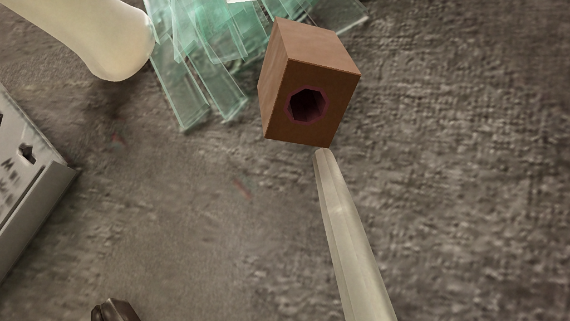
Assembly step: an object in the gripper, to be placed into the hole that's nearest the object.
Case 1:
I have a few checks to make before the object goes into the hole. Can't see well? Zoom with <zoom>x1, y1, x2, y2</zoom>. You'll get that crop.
<zoom>260, 50, 460, 250</zoom>
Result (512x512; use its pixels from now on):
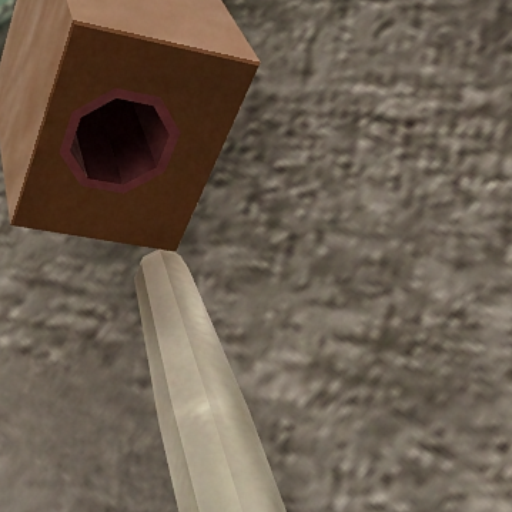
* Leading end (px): (159, 266)
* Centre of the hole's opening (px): (119, 143)
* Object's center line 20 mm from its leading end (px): (190, 371)
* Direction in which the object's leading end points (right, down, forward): [-0.10, -0.63, 0.77]
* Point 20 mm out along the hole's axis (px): (143, 216)
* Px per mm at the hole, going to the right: 6.4
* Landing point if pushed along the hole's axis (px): (123, 156)
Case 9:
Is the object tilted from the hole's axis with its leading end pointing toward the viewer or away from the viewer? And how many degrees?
1° away
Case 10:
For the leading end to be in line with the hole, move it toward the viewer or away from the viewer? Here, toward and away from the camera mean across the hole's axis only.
Toward
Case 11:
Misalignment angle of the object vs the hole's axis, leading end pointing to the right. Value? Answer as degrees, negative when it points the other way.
1
